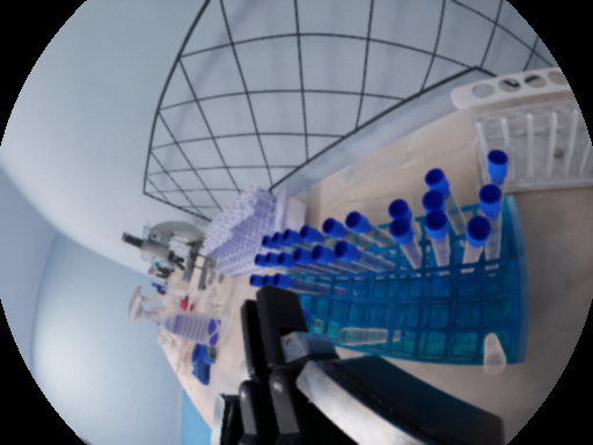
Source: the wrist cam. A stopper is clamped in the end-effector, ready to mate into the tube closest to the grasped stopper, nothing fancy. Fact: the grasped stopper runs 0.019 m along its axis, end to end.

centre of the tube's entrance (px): (344, 336)
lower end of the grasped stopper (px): (304, 318)
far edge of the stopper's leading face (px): (298, 318)
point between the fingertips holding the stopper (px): (268, 298)
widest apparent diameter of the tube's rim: 15 px
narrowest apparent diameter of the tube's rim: 13 px
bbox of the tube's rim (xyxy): [338, 329, 350, 344]
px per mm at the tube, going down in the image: 1.5
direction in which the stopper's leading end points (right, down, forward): [0.78, 0.53, 0.35]
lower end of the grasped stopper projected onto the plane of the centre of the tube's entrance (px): (342, 322)

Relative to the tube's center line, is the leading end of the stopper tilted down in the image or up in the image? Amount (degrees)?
Hard to tell from this view: probably between 4° down and 35° down. A closer look or another angle would help.

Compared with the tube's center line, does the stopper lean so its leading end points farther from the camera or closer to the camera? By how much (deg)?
Hard to tell from this view: somewhere between 20° closer and 10° farther. I'd look again from closer, or from another side.

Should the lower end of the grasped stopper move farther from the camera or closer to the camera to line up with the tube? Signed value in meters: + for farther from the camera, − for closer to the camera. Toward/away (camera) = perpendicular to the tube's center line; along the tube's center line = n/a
-0.0025

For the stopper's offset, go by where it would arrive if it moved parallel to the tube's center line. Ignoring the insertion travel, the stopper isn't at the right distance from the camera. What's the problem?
It's too far from the camera.
